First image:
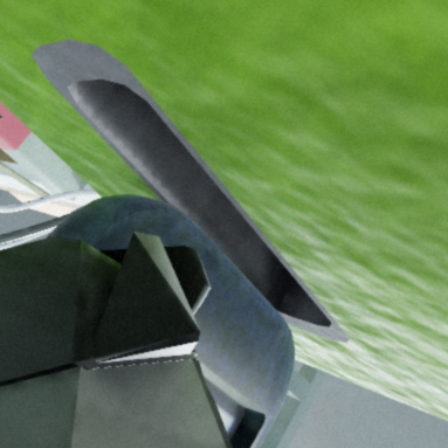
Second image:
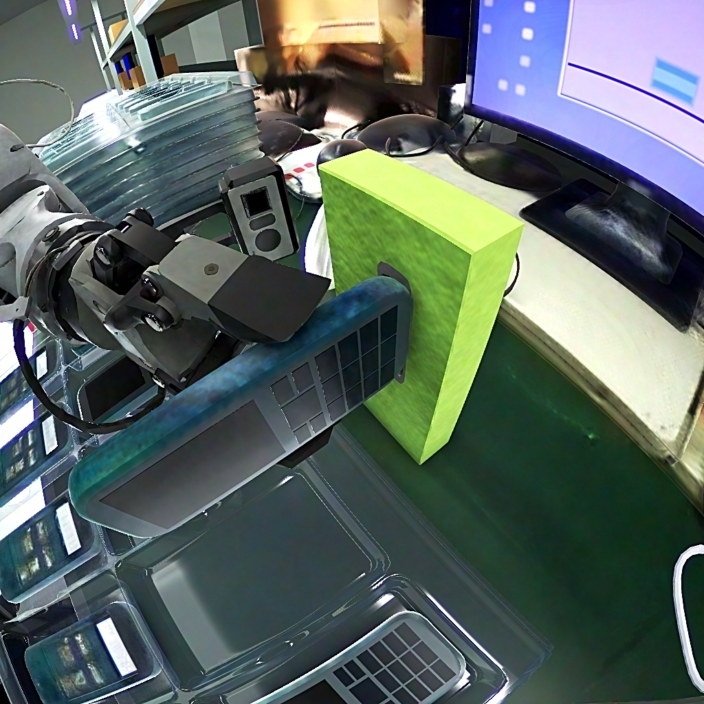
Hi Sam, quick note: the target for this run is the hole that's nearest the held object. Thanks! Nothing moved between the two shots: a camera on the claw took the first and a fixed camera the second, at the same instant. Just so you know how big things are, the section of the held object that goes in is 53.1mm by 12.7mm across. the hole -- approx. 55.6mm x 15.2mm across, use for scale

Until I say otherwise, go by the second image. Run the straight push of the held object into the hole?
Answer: Not yet. Shift the held object 13.0 mm farther from the camera. Then push it straight in.
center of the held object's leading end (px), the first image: (226, 265)
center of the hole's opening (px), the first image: (219, 227)
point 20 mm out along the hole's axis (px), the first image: (143, 348)
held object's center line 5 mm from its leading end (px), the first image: (210, 290)
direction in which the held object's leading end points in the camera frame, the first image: [0.52, -0.81, 0.29]
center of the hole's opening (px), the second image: (392, 331)
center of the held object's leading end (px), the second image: (403, 322)
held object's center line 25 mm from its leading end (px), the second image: (350, 357)
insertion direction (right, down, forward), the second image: [0.80, -0.51, 0.32]
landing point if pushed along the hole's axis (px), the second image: (404, 321)
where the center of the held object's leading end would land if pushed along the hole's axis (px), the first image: (228, 261)

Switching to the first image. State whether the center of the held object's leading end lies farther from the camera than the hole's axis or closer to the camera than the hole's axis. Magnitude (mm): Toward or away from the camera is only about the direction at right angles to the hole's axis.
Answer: 12.4 mm farther

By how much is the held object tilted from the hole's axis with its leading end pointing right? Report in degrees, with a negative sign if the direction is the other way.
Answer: 0
